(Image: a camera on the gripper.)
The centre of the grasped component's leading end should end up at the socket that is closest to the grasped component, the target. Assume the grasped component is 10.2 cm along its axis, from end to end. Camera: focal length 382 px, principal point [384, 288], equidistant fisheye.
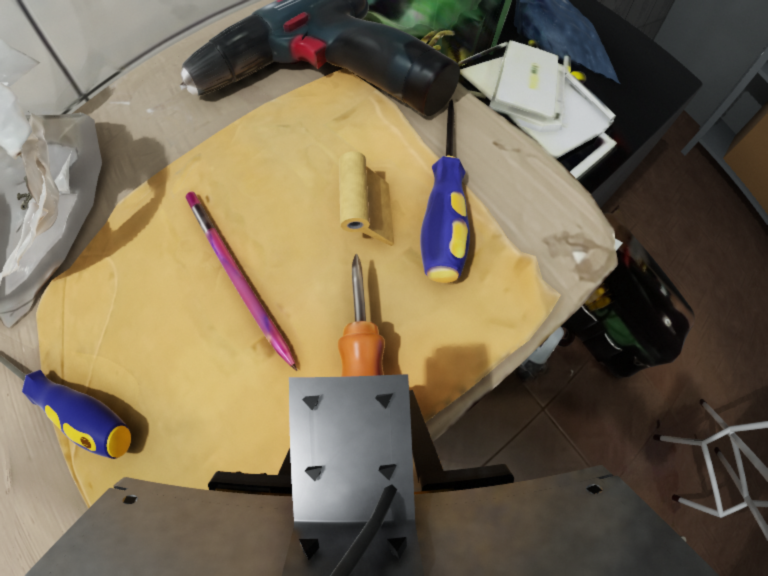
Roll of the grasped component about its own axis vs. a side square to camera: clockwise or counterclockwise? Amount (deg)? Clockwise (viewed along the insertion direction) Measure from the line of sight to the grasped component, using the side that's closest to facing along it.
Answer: Hard to tell from this view: somewhere between 5° clockwise and 37° counterclockwise. I'd look again from closer, or from another side.

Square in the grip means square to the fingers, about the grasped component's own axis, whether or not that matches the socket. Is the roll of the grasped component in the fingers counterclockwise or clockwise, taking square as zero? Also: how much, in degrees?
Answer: Hard to tell from this view: somewhere between 12° clockwise and 30° counterclockwise. I'd look again from closer, or from another side.

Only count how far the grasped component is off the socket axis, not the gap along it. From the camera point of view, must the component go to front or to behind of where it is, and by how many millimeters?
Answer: To front, 9 mm

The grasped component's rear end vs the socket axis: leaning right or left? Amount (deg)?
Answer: 0°

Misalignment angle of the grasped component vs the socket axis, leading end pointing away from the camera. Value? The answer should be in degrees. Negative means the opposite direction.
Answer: 0

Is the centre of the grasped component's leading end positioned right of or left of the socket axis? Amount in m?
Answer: 0.000 m

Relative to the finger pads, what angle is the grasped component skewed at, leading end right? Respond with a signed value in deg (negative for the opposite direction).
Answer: -1
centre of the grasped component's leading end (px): [356, 253]
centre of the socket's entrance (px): [355, 225]
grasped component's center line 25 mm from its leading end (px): [358, 297]
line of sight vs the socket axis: 60°
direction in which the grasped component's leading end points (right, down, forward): [-0.06, -0.94, 0.35]
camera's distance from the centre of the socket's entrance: 20.4 cm
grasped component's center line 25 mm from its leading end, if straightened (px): [358, 297]
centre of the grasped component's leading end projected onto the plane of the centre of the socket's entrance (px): [355, 233]
